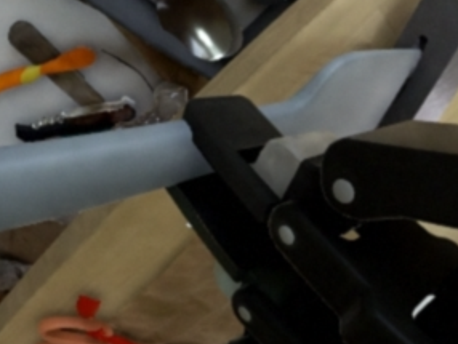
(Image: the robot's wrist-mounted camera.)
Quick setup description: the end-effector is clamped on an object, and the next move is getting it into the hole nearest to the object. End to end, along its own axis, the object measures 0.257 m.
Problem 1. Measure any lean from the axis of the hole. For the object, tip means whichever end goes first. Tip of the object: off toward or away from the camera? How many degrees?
Away, 2°
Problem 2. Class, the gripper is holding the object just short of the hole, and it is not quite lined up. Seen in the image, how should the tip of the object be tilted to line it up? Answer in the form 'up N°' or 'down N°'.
down 2°
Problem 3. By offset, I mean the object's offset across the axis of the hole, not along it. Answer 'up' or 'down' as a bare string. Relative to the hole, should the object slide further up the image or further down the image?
up
